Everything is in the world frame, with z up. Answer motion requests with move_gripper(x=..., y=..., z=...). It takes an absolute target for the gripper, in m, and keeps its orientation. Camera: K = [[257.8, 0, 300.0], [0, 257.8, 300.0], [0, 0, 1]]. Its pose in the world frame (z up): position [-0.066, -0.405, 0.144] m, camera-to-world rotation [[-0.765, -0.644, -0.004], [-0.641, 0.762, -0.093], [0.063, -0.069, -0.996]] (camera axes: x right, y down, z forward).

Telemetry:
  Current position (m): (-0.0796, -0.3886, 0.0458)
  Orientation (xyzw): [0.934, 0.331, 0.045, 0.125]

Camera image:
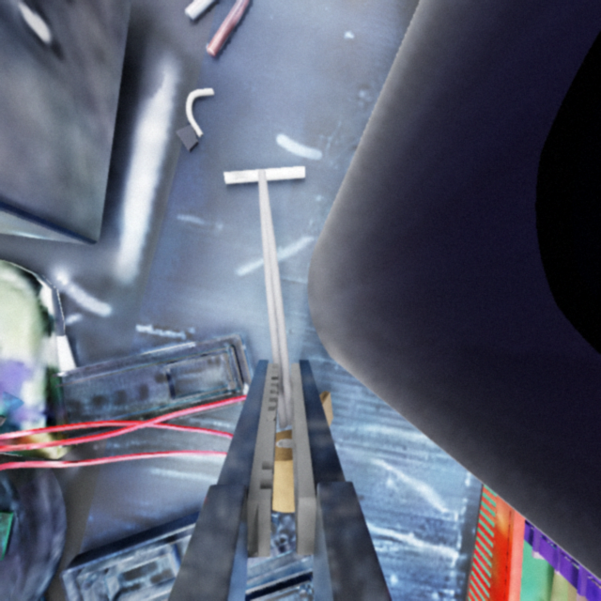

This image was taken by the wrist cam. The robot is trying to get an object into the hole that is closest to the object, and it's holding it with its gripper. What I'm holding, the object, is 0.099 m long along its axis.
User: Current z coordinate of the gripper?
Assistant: 0.0458 m
